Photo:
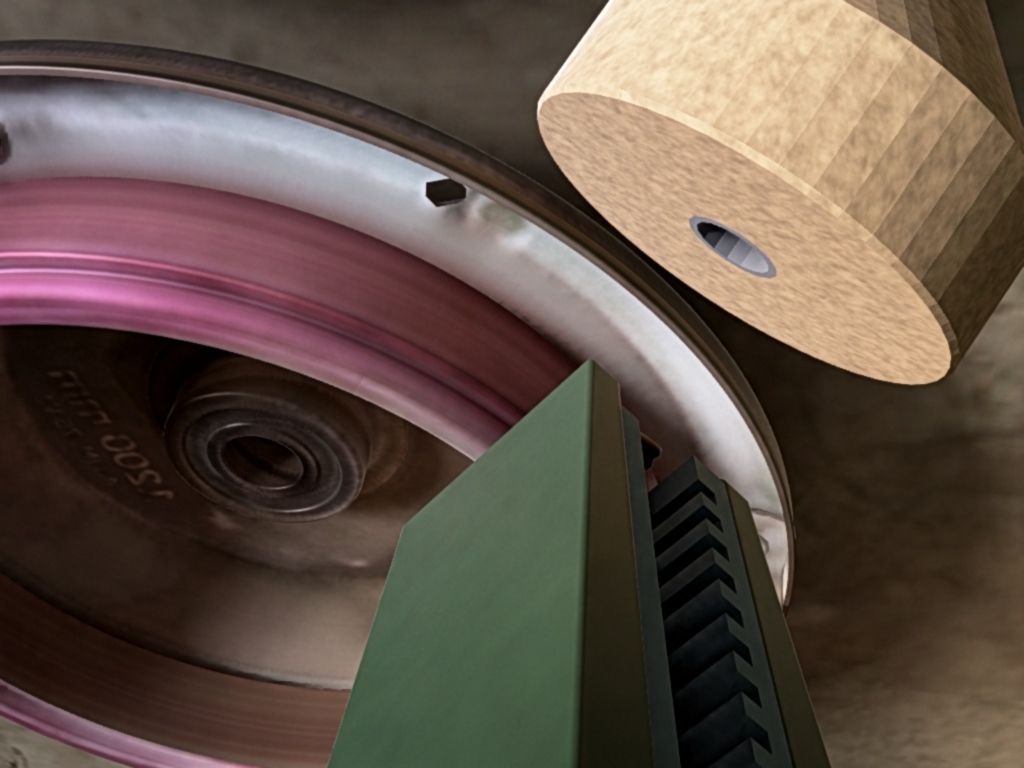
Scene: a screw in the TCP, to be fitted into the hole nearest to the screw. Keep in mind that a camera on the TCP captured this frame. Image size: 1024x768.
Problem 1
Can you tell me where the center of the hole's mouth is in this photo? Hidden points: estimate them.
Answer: [732, 247]
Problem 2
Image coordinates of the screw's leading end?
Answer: [642, 434]
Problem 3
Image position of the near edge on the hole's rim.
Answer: [738, 236]
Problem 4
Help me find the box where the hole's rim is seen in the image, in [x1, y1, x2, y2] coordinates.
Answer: [697, 221, 768, 272]
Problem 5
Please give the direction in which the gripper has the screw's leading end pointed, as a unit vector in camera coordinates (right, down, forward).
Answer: [0.59, -0.81, 0.03]
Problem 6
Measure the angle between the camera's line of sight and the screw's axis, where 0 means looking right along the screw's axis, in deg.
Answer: 86 deg
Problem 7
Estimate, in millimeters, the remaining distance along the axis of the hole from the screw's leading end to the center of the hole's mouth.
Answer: 19.1 mm
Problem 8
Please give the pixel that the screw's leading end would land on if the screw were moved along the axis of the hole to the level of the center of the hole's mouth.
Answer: [763, 258]
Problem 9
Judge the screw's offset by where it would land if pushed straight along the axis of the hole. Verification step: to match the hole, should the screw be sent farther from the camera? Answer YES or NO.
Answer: YES
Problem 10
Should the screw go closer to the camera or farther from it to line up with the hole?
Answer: Farther
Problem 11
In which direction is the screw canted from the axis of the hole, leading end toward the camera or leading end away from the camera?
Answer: toward
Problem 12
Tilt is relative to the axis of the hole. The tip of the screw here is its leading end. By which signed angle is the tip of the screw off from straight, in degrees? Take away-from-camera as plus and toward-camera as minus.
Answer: -2°
